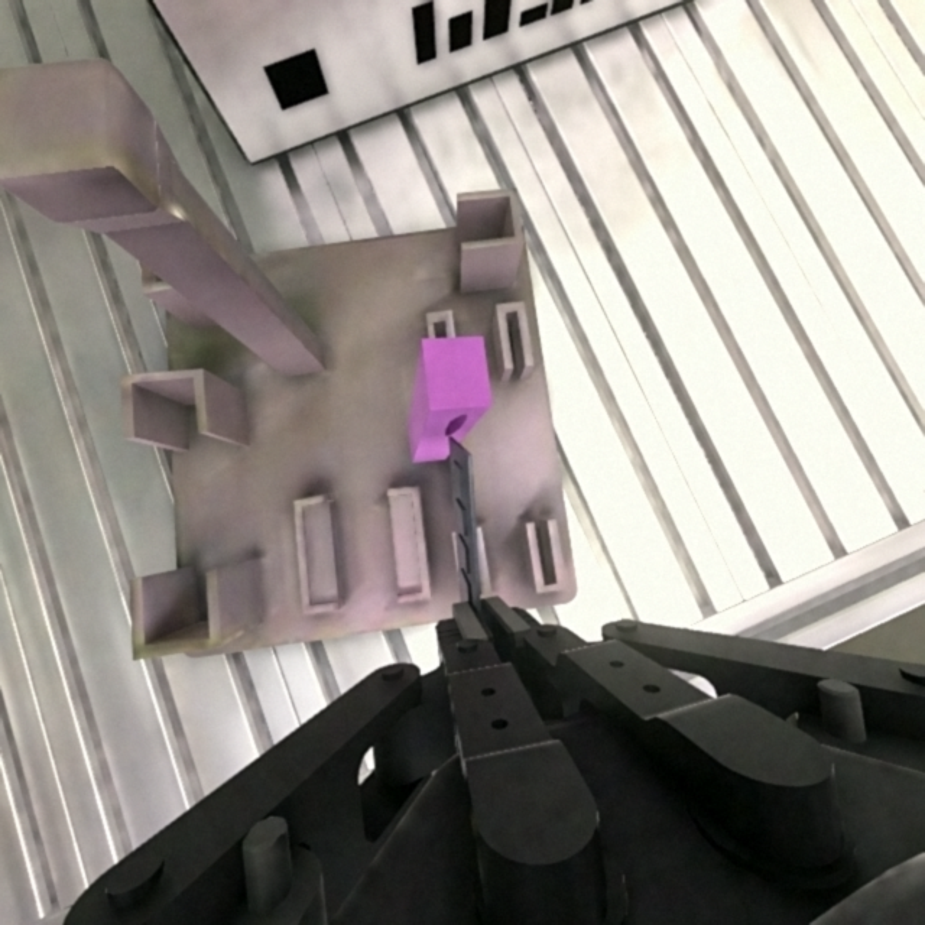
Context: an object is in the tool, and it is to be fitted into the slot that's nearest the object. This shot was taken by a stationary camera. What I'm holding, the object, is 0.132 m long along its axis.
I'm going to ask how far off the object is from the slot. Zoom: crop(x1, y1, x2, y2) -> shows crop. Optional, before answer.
crop(310, 400, 610, 700)
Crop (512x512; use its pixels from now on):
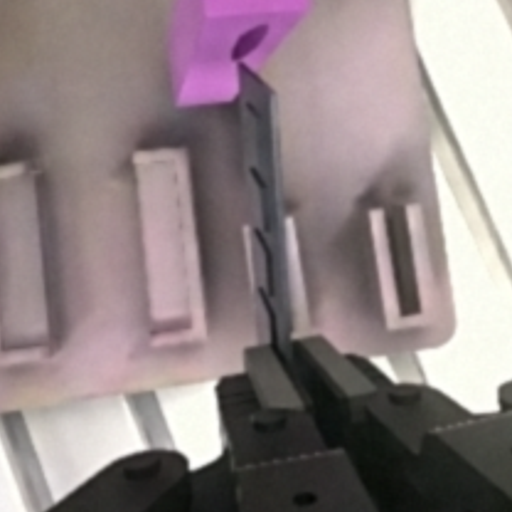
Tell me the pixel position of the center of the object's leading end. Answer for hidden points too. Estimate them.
(255, 76)
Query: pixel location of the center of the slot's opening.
(247, 44)
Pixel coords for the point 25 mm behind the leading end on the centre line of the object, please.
(262, 198)
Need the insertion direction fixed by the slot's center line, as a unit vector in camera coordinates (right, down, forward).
[-0.12, -0.99, 0.12]
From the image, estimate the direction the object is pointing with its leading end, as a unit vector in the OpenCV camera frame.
[-0.06, -0.96, -0.26]
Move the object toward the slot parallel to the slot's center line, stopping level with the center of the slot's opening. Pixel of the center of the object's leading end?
(250, 37)
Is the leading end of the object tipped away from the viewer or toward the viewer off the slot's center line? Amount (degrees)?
22° toward
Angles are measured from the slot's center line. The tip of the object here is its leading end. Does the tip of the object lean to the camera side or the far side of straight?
It leans to the camera side, by 22°.
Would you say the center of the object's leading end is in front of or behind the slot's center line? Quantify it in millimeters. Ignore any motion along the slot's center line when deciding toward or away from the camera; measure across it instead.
Hard to tell from this view: probably between 13 mm in front and 3 mm in front. A closer look or another angle would help.
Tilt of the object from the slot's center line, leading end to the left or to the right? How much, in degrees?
3° right
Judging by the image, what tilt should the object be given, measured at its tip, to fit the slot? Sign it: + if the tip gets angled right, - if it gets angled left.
-3°
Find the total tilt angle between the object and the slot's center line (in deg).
22
